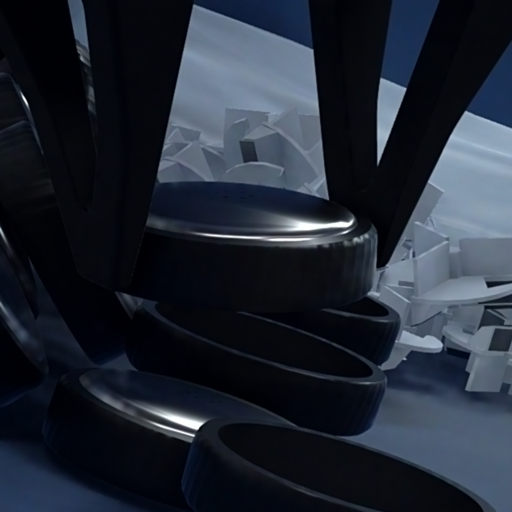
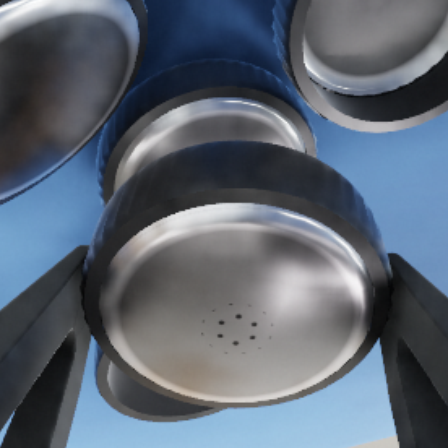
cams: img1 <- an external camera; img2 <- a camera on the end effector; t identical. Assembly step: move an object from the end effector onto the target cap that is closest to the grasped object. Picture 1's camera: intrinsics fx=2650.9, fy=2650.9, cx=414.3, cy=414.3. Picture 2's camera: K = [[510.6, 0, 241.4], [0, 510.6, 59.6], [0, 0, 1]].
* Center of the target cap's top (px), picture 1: (204, 396)
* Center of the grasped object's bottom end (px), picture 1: (228, 276)
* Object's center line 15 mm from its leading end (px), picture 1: (233, 201)
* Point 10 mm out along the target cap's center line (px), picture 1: (219, 349)
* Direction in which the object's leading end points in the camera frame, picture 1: [-0.09, 0.96, 0.28]
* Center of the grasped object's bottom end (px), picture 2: (237, 258)
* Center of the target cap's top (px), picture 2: (217, 190)
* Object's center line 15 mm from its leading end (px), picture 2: (237, 323)
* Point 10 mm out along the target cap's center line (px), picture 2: (226, 219)
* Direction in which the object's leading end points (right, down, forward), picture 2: [-0.01, -0.40, 0.92]
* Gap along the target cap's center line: 24.1 mm
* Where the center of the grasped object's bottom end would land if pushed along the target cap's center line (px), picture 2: (214, 180)
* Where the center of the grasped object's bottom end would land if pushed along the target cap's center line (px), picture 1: (192, 391)
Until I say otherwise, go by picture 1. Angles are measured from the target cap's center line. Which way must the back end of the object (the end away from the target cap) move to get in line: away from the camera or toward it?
Away from the camera
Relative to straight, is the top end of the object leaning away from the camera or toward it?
It leans 6 degrees toward the camera.
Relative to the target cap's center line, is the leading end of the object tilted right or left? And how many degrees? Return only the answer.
Right, 13°
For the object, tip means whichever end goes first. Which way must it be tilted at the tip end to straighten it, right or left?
left
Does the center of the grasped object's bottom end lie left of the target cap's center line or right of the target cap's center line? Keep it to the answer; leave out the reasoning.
Left
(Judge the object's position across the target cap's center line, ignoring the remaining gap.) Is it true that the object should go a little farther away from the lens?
No
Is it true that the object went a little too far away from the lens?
Yes
